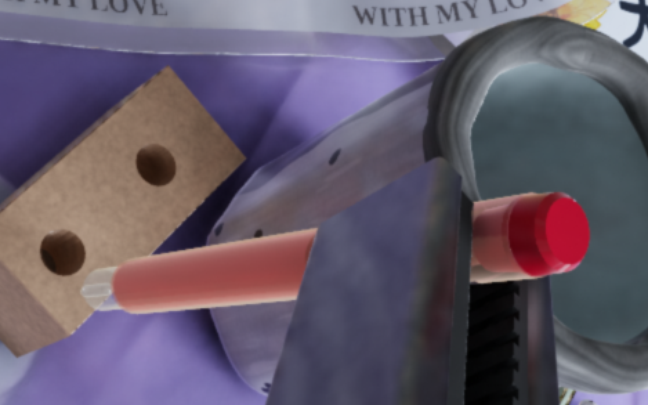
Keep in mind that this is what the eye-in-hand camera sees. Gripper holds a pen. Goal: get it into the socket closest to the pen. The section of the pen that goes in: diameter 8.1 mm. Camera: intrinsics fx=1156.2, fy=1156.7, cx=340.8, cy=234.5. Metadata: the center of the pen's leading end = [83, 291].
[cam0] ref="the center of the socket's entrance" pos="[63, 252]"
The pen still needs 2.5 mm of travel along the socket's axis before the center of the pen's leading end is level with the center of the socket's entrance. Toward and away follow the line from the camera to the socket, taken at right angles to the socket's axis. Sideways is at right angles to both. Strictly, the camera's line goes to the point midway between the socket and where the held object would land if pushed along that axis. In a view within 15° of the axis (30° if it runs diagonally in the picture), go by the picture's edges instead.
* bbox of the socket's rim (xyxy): [40, 229, 85, 275]
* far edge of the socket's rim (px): [82, 242]
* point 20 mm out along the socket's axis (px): [104, 229]
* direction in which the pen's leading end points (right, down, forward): [-0.63, 0.10, 0.77]
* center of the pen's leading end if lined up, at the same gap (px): [67, 249]
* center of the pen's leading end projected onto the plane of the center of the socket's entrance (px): [78, 294]
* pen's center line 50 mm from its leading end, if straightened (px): [204, 234]

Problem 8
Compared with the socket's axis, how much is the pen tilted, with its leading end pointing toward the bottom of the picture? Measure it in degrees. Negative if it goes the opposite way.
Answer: -8.3

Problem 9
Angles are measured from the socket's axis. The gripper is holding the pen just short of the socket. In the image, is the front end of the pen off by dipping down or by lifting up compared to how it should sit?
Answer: up
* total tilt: 8.3°
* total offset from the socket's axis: 8.9 mm
